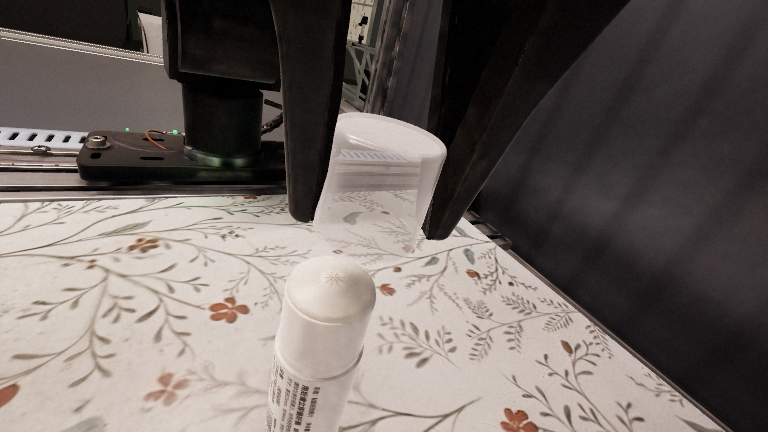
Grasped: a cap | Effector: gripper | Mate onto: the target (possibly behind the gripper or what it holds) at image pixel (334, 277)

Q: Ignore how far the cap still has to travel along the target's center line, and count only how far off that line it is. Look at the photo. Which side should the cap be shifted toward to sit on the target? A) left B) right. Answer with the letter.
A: A

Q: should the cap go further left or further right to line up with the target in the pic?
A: further left

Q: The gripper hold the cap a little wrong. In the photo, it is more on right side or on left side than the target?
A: Right side

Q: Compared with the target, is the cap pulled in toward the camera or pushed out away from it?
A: Pushed out

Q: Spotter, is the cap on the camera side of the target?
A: No

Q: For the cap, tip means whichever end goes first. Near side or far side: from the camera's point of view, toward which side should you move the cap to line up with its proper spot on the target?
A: Near side
